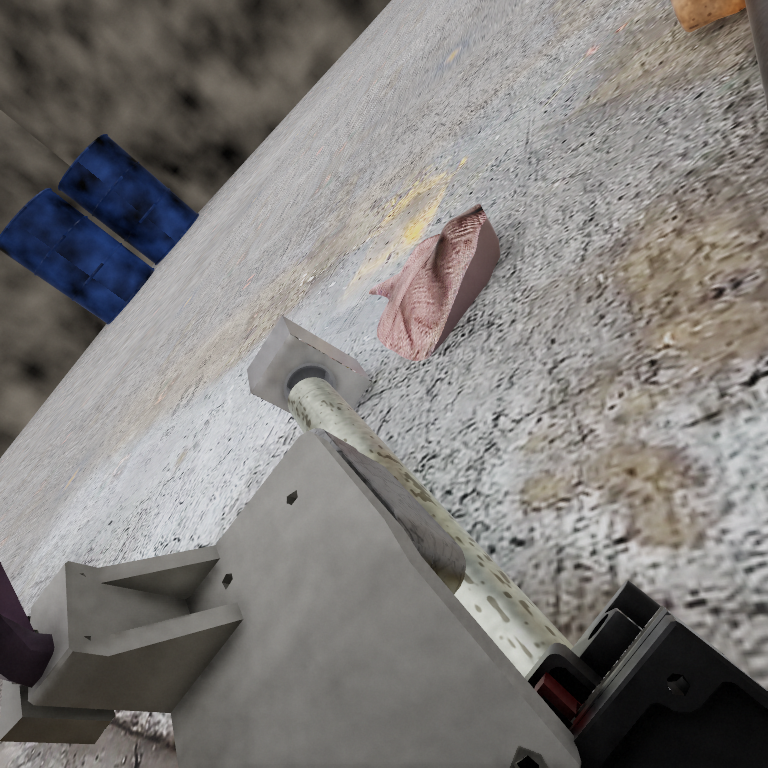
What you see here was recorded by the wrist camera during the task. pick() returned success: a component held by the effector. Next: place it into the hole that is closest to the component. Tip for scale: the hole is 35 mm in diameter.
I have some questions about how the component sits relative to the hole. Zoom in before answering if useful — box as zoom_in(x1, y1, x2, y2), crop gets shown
zoom_in(250, 330, 380, 460)
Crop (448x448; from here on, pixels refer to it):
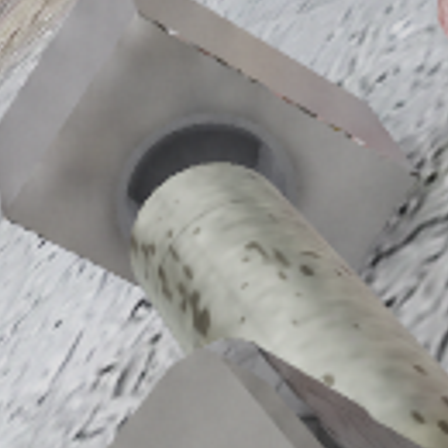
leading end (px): (211, 241)
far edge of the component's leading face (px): (240, 309)
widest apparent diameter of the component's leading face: 168 px
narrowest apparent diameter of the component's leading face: 148 px
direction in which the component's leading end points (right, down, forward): [-0.40, -0.33, 0.85]
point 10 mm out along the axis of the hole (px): (215, 216)
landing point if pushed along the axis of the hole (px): (192, 193)
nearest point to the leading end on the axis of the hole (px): (227, 246)

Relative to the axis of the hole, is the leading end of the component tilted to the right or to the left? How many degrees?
left, 7°

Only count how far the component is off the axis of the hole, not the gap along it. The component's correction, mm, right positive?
2.6 mm

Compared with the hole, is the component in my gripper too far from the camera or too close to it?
It's too close to the camera.
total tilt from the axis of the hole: 7°
